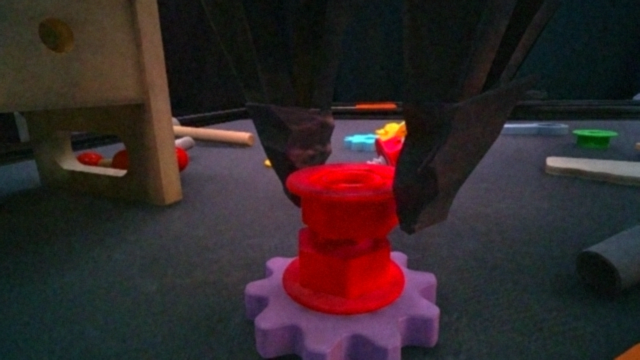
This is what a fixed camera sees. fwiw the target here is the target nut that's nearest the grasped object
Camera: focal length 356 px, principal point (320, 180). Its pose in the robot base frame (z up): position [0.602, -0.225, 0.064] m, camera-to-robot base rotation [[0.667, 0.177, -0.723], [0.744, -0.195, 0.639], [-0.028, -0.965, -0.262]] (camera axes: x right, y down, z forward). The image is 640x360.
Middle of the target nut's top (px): (343, 236)
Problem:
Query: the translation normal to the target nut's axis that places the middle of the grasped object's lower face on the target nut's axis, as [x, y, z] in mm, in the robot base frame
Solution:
[-1.2, -2.1, 0.0]
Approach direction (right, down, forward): [0.03, 0.96, 0.26]
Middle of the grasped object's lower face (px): (351, 220)
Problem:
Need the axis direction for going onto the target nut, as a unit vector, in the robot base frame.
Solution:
[0.00, 0.00, -1.00]
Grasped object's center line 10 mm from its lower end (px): (351, 186)
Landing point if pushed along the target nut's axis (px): (351, 235)
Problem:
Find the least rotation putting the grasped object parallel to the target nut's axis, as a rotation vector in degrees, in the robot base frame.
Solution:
[1, 0, 0]
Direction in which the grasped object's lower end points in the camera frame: [0.02, 0.97, 0.25]
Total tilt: 1°
